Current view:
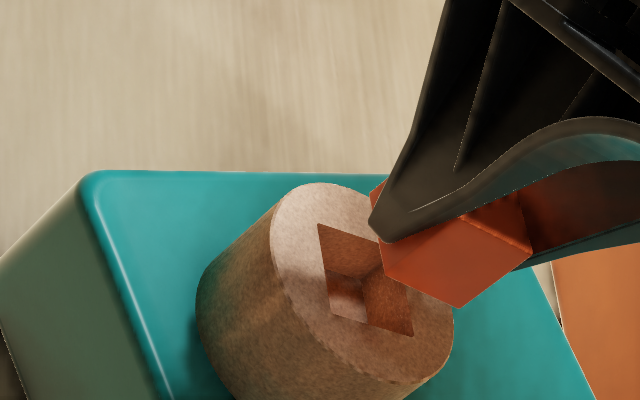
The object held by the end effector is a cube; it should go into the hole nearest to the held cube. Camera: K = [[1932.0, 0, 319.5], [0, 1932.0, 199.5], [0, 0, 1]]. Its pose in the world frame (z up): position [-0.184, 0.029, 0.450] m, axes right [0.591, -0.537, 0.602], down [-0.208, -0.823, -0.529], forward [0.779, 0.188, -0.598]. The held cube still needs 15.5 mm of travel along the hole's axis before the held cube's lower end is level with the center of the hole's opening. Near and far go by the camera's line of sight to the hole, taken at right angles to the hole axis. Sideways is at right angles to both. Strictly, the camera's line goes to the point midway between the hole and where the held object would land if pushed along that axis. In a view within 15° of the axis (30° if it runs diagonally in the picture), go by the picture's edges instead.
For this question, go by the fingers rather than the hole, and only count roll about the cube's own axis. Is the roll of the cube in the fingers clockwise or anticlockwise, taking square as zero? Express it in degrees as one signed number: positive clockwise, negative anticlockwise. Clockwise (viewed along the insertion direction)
-0.3
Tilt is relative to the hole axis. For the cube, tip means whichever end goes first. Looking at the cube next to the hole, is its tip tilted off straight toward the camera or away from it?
Its tip is tilted off toward the camera.
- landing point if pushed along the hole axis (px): (378, 279)
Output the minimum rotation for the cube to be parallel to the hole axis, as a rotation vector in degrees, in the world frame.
[0, -6, 0]
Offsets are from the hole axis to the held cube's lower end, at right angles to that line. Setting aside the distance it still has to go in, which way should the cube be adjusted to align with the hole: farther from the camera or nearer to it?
Nearer
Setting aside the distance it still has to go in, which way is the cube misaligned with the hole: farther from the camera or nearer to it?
Farther
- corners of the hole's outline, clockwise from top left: (316, 222), (397, 249), (414, 338), (331, 313)
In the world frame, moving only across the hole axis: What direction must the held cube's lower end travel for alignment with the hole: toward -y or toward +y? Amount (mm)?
+y, 1.4 mm
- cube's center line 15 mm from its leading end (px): (450, 222)
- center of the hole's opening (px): (365, 280)
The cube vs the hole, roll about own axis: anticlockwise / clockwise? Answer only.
clockwise
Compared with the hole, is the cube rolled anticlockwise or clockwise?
clockwise
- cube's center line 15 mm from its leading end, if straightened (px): (447, 224)
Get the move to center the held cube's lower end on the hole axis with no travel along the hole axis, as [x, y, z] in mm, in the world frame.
[-5.1, 1.4, 0.0]
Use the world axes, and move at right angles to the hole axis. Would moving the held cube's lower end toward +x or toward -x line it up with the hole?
-x
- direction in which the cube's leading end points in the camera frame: [-0.66, 0.55, 0.51]
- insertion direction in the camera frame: [-0.60, 0.53, 0.60]
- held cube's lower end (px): (412, 251)
